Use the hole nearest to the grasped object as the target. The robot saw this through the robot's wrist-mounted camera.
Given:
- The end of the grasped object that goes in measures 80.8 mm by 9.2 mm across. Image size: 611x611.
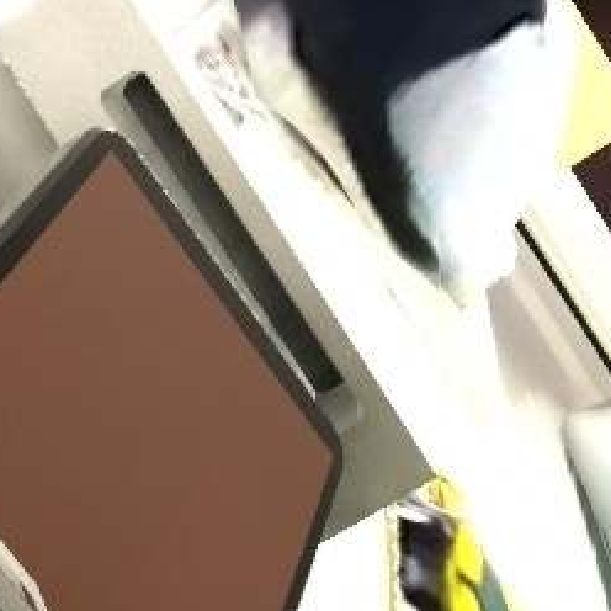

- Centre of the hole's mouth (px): x=233, y=259

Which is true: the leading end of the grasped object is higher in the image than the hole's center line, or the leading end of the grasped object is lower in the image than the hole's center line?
Lower

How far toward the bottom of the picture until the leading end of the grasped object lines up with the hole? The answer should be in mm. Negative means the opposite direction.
-4

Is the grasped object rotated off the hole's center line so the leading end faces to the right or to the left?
Right
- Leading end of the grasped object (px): x=219, y=297

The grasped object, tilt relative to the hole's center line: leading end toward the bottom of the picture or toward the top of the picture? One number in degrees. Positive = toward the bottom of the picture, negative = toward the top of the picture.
-19

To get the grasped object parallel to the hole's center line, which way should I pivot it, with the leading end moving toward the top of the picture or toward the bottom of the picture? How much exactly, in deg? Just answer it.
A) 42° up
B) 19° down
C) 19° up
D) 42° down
B
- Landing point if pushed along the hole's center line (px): x=224, y=281

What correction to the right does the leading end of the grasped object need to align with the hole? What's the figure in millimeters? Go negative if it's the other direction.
2

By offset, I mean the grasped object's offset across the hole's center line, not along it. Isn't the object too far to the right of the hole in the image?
No

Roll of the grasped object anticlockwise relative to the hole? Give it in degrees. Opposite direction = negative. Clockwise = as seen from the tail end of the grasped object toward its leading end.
-1

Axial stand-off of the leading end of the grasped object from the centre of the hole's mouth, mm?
Can't tell exactly from nearly end-on: probably 2 to 26 mm. A side view would settle it.
